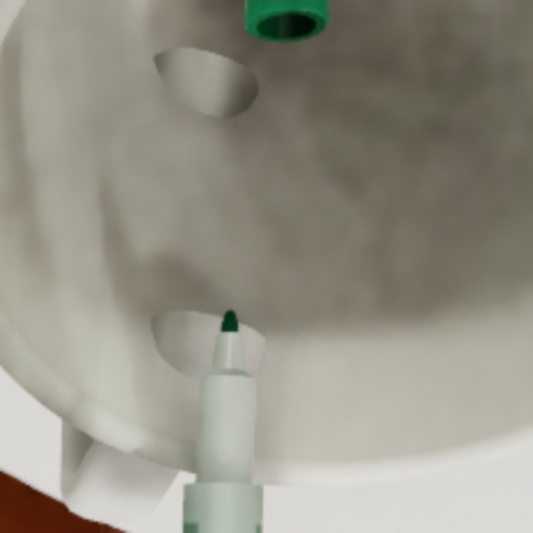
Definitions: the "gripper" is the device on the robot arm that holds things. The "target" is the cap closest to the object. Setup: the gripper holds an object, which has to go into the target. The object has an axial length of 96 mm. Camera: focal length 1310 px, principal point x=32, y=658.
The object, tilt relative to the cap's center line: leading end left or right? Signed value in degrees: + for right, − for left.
1
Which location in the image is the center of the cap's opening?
x=286, y=26
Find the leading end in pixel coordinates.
x=230, y=309
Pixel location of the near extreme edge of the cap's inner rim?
x=287, y=13
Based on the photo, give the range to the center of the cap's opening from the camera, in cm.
18.0 cm
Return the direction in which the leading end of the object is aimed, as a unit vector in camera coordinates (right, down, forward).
[0.03, -1.00, -0.07]
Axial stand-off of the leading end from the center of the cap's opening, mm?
34 mm
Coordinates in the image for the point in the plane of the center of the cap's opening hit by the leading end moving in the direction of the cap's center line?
x=239, y=23
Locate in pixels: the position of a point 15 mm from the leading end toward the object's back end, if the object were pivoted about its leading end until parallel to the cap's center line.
x=226, y=432
